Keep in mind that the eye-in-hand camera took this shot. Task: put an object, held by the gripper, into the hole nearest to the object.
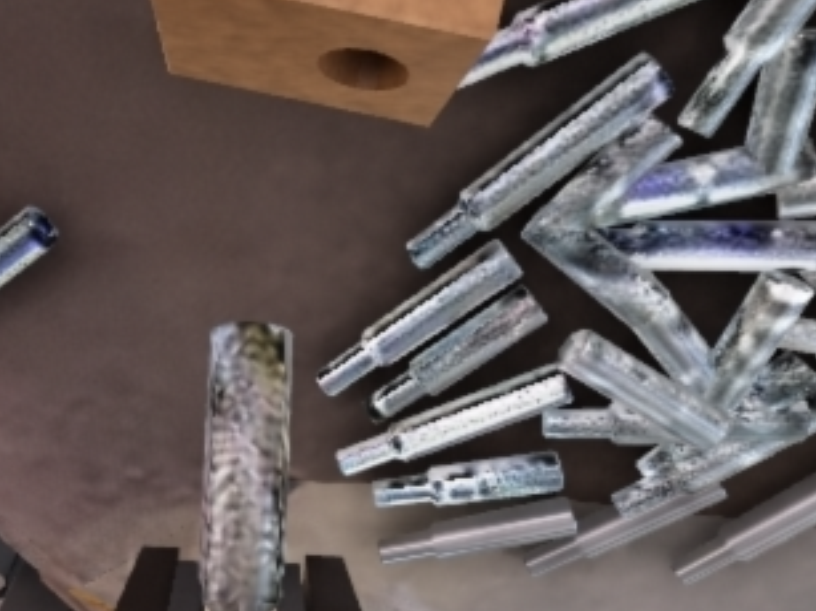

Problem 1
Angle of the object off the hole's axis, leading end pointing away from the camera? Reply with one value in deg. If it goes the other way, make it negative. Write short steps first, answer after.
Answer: If it were straight, the object would be seen about 87° from end-on
It's seen about 77° from end-on
Its back end leans 87 - 77 = 10° toward the camera, so its leading end points away from the camera
Answer: 10
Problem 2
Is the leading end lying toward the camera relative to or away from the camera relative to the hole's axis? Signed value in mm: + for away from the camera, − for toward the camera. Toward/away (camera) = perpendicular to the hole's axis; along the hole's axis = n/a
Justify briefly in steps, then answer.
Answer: Leading end at (251, 331), hole at (362, 70)
Gap along the axis ≈ 29.0 mm
Pushed straight in, it lands at (306, 65)
Its miss has a component of 5.8 px away from the camera
Scale that way ≈ 4.03 px/mm
Offset = 5.8 / 4.03 = 1.4 mm
Answer: 1.4
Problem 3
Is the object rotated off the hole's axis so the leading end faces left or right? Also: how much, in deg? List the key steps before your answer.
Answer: Leading end at (251, 331)
20 mm back along its center line: (243, 517)
If it were straight, that would be at (214, 510)
The difference has a component of 30.8 px right
At about 9.37 px/mm, that's 30.8 / 9.37 = 3.3 mm
Its back end leans asin(3.3 / 20) = 9° that way, so its leading end points left
Answer: Left, 9°
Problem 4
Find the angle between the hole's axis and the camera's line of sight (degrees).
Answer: 67°
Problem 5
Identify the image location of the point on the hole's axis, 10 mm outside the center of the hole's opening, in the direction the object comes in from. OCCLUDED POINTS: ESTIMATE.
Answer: (342, 164)
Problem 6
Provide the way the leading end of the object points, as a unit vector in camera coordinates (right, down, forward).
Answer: [0.04, -0.99, 0.14]
